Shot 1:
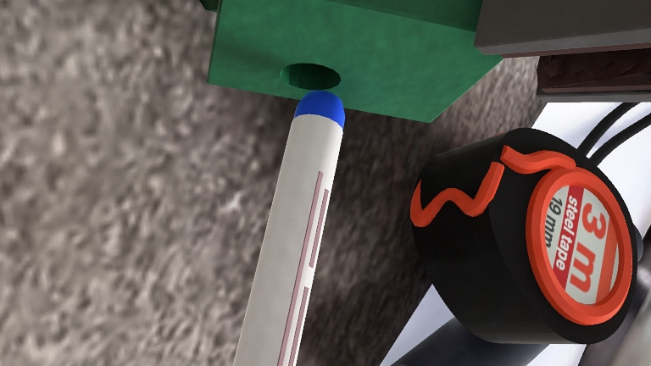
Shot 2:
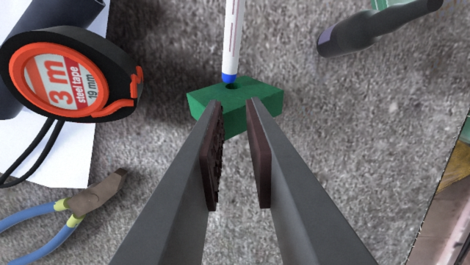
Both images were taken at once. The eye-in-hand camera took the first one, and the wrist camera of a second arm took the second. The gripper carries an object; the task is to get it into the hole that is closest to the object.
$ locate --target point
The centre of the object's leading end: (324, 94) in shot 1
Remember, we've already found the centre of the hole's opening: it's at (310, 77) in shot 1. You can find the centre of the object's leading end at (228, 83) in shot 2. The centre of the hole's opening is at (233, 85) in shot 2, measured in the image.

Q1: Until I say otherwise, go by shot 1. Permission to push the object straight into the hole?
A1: No. Tilt the object's back end 6° right and 8° away from the camera, pivoting on its leading end. Shift the object 3.6 mm left and 2.0 mm toward the camera. Then guide it straight in.
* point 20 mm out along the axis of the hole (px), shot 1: (301, 162)
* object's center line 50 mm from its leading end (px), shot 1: (276, 312)
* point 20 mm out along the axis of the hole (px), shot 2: (231, 59)
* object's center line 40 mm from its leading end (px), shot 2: (233, 23)
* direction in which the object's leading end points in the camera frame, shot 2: [-0.11, 0.79, 0.60]
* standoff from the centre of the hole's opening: 2.9 mm
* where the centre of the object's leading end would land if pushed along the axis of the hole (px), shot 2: (228, 86)
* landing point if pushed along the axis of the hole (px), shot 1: (325, 82)
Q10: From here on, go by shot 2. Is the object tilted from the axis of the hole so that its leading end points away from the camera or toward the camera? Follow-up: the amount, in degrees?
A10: away, 1°
